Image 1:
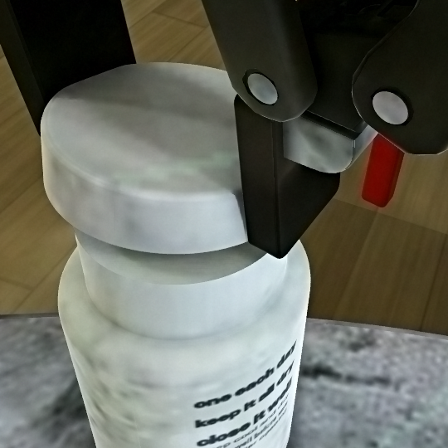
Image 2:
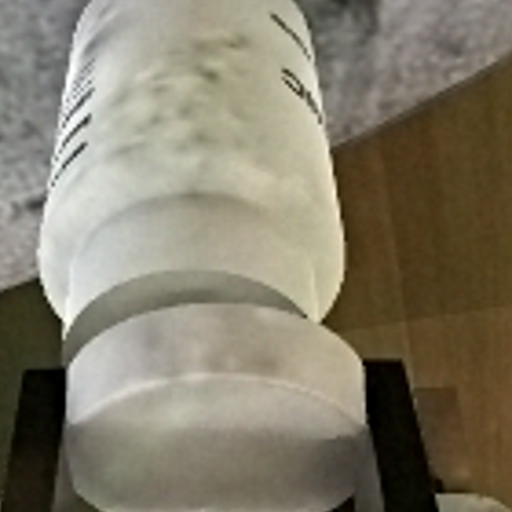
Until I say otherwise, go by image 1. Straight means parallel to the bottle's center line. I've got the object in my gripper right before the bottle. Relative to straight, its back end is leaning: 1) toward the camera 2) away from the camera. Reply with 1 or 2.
2
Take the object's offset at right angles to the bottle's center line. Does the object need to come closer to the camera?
Yes.
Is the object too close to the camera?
No.
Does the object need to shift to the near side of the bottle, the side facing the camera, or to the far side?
near
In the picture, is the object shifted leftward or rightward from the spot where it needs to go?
It's shifted leftward.
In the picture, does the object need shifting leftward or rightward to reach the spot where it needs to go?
It needs shifting rightward.
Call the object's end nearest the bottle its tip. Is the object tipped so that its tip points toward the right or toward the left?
Its tip points toward the left.
